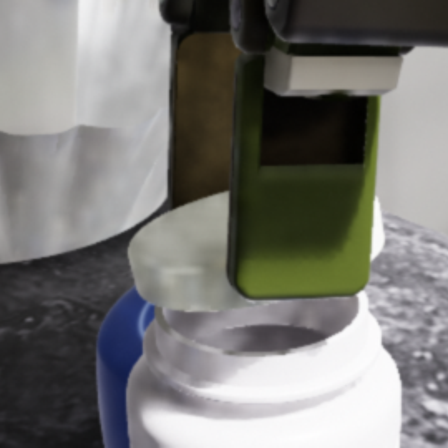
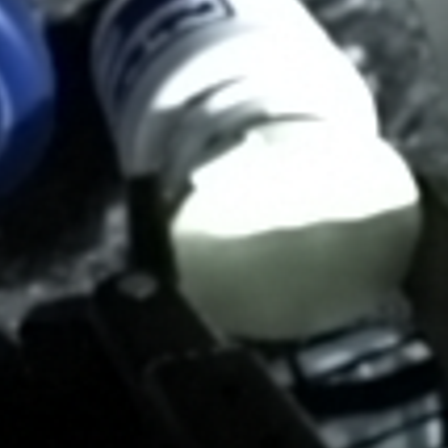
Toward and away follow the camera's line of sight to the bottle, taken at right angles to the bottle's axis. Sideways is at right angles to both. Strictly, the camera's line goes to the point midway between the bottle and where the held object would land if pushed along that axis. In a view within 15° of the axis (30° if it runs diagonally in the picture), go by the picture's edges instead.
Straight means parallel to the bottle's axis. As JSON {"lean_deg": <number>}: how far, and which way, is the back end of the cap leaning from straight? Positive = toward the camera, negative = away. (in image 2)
{"lean_deg": -3}
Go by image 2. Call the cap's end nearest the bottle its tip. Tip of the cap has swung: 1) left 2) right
2
